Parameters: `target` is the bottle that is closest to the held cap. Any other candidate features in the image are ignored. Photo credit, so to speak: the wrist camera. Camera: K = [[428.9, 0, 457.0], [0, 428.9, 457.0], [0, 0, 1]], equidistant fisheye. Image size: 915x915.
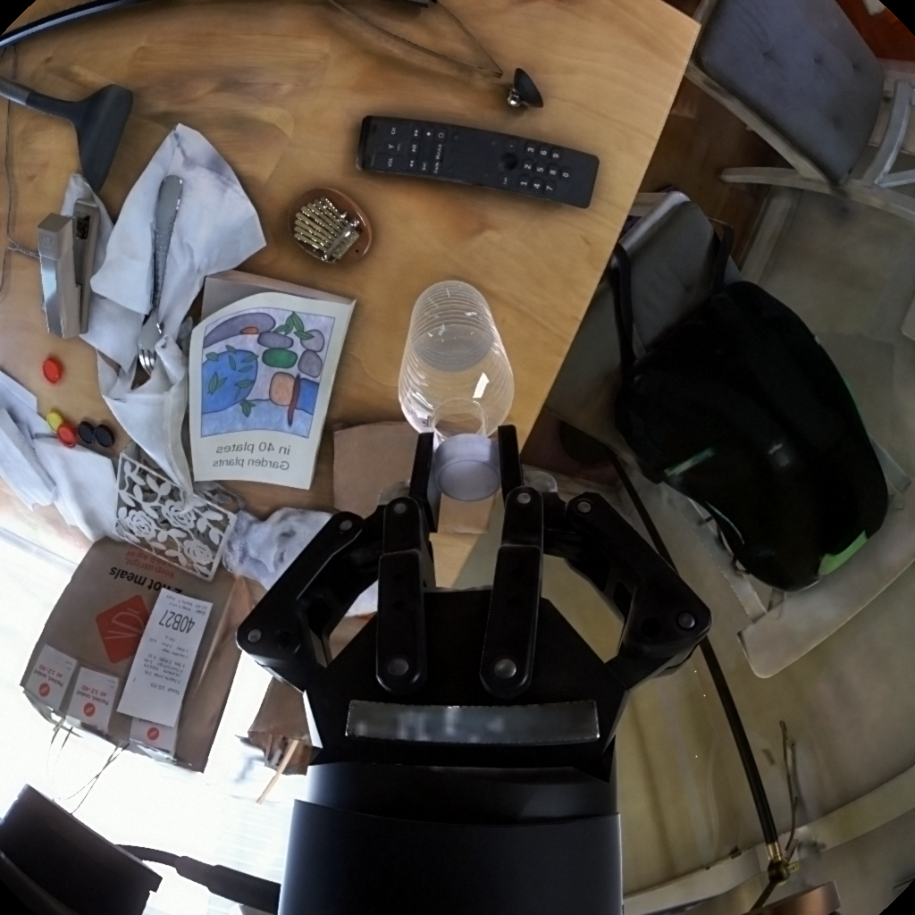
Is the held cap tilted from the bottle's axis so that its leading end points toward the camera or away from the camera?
toward
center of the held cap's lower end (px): (469, 459)
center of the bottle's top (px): (458, 424)
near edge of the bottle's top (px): (456, 398)
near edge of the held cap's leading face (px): (466, 433)
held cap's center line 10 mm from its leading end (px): (468, 477)
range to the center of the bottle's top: 19.8 cm
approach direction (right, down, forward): [-0.03, -0.57, 0.82]
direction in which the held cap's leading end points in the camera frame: [0.03, -0.70, 0.71]
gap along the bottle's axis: 29.3 mm
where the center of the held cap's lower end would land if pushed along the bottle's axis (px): (465, 422)
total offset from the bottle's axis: 3.3 mm
